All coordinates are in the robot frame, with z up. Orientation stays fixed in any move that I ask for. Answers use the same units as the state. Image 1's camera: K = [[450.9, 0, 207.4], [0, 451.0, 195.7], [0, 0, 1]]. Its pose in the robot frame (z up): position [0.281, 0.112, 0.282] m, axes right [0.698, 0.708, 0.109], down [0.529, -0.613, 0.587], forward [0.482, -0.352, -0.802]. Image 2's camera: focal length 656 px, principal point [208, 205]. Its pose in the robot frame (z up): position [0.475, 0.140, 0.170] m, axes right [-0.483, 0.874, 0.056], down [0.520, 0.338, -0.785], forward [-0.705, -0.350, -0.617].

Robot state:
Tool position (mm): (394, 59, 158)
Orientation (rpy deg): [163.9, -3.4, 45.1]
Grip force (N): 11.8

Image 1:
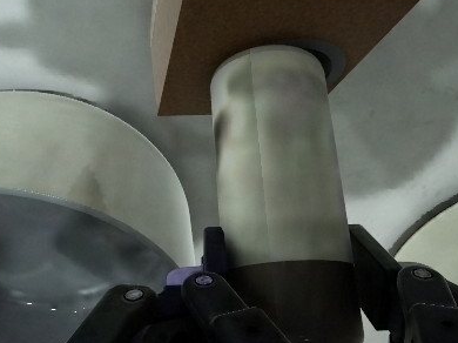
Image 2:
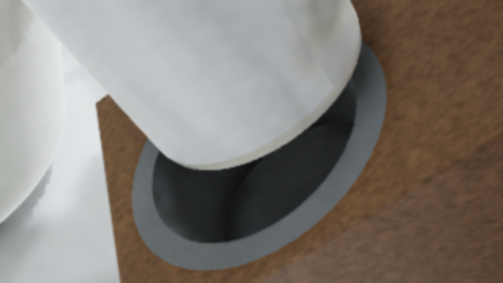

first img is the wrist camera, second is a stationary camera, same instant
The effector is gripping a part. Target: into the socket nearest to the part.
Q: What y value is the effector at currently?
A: 59 mm

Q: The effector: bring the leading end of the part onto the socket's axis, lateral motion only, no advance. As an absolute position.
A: (403, 59, 152)
